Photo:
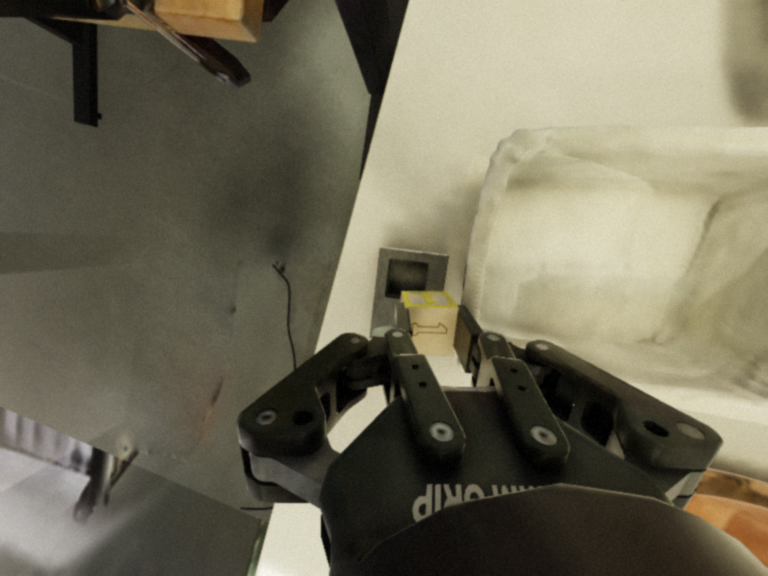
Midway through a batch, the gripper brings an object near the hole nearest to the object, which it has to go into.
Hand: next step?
Swing the object's rear end 9.0° left and 8.2° up in the image, pivoting on its leading end. Turn it 5.0° clockwise, as seen from its rear end. Move the object 14.3 mm left and 16.5 mm up in the image. Then guide it straight in.
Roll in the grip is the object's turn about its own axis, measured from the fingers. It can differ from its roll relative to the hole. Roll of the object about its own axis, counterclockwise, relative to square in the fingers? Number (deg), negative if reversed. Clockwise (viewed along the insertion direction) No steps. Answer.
1.4
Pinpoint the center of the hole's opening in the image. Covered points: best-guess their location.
(406, 280)
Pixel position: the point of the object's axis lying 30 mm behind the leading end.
(429, 332)
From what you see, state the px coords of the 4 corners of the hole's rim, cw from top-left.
(389, 258), (428, 263), (423, 302), (384, 297)
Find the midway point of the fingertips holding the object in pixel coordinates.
(427, 319)
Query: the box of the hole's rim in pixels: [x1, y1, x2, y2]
[384, 258, 428, 302]
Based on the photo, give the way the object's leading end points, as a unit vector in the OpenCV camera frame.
[0.00, -0.29, 0.96]
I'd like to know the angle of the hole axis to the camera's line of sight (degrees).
8.7°
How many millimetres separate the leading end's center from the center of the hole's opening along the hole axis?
Can't tell exactly when looking along the axis: about 31 to 55 mm. A side view would help.
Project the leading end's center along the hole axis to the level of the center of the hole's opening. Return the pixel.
(424, 301)
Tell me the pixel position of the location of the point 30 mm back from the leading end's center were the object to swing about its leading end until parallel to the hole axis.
(421, 325)
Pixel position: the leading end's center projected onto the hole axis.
(401, 287)
